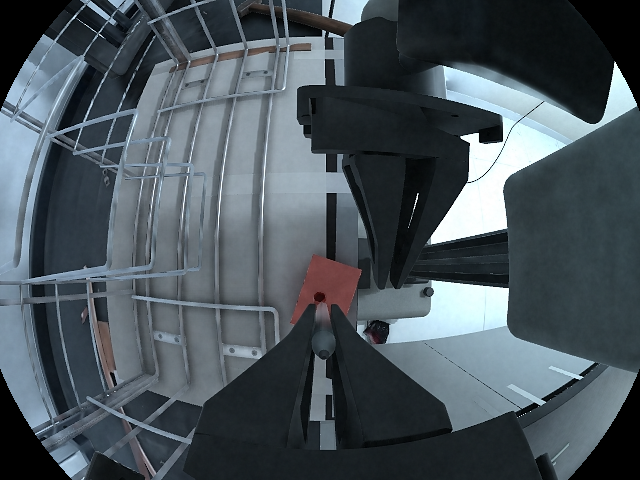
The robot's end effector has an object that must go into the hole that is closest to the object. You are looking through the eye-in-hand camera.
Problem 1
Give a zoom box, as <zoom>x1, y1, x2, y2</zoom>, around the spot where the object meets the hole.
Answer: <zoom>250, 250, 350, 350</zoom>
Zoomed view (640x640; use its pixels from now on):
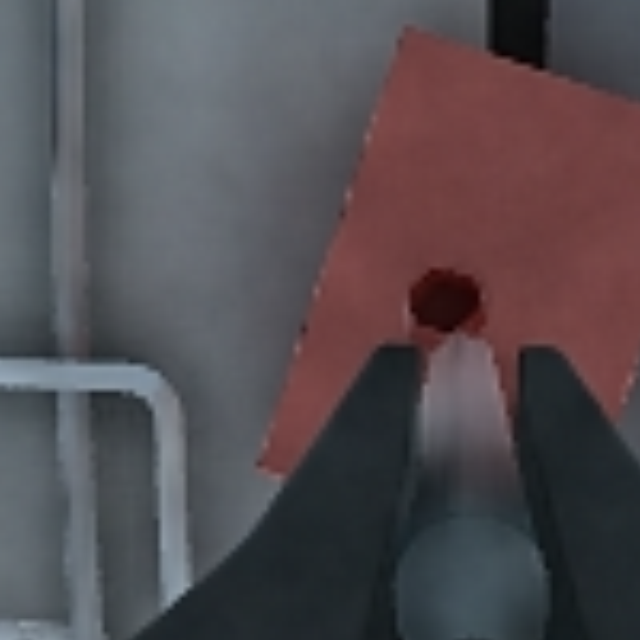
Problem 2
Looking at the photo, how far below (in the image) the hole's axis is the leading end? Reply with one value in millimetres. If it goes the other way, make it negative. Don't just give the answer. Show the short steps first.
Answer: Leading end at (462, 367), hole at (443, 310)
Gap along the axis ≈ 9.3 mm
Pushed straight in, it lands at (461, 354)
Its miss has a component of 44.1 px down in the image
Scale that way ≈ 7.25 px/mm
Offset = 44.1 / 7.25 = 6.1 mm
Answer: 6.1
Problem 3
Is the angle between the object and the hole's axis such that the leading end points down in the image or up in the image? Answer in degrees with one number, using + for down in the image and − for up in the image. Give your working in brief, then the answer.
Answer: Leading end at (462, 367)
50 mm back along its center line: (464, 421)
If it were straight, that would be at (472, 457)
The difference has a component of 35.7 px up in the image
At about 9.92 px/mm, that's 35.7 / 9.92 = 3.6 mm
Its back end leans asin(3.6 / 50) = 4° that way, so its leading end points down in the image
Answer: 4
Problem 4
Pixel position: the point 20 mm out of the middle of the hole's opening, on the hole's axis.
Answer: (444, 333)
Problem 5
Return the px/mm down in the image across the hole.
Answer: 7.3
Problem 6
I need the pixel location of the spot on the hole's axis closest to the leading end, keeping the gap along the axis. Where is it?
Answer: (444, 320)
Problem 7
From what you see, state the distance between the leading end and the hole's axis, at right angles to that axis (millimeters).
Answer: 6.5
